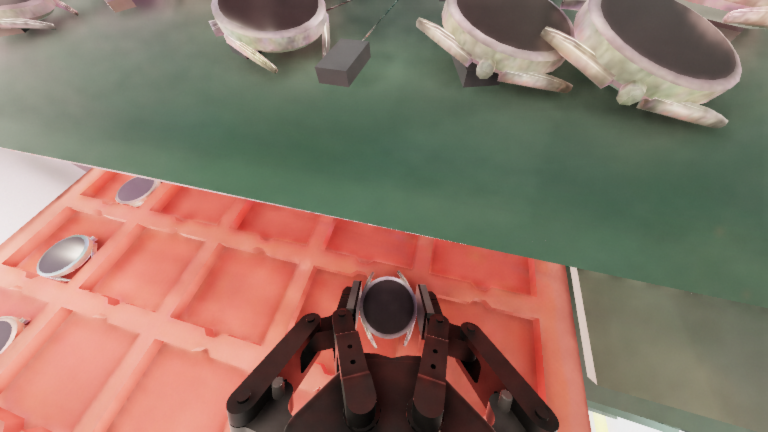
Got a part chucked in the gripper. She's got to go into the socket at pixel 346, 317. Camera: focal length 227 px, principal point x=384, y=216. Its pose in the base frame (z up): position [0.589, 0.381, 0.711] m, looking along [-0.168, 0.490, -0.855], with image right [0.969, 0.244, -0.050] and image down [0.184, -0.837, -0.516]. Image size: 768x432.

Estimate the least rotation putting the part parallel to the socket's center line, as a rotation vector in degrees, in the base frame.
[-3, -6, 0]
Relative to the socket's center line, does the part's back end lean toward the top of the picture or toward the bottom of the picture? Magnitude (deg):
down, 4.0°
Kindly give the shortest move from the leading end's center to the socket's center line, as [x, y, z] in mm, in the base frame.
[-31.6, -15.5, 0.0]
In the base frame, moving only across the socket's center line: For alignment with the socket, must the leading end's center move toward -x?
yes
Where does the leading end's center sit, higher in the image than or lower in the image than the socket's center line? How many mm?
higher, 7.3 mm
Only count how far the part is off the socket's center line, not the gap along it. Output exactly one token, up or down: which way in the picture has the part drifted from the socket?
up
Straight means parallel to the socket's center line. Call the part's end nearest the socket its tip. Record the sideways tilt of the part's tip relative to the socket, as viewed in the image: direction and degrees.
Left, 5.6°
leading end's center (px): x=387, y=306
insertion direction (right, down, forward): [0.05, 0.52, 0.86]
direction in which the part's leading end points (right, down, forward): [-0.05, 0.45, 0.89]
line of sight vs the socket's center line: 13.3°
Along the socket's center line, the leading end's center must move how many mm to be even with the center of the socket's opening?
Can't tell exactly from nearly end-on: probably 0 to 13 mm. A look from the side would help.
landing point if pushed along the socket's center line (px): x=387, y=308
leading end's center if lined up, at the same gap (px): x=345, y=316
